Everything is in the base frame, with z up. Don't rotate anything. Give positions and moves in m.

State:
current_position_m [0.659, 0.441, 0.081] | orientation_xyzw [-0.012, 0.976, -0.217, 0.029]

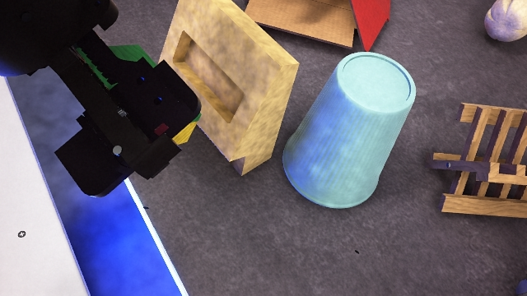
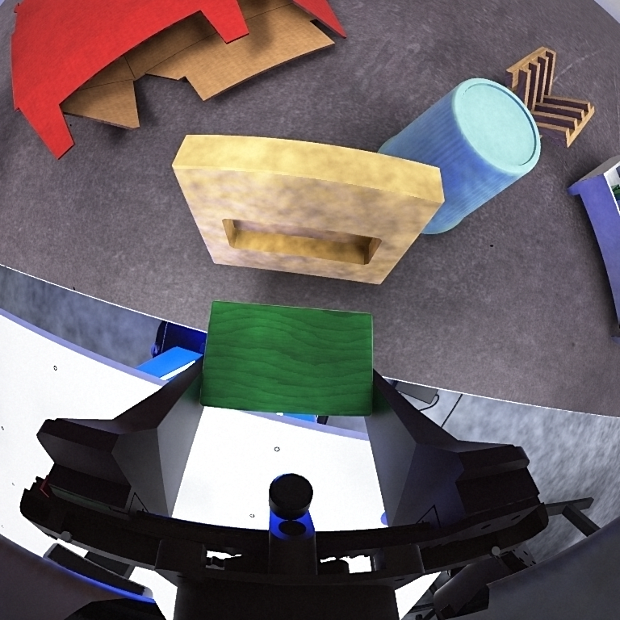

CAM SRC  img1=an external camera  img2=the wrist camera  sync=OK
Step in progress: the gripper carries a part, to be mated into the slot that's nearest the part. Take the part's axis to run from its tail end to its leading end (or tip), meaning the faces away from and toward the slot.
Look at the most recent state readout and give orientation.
[-0.012, 0.976, -0.217, 0.029]

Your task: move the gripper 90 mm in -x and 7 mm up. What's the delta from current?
[-0.090, 0.000, 0.007]
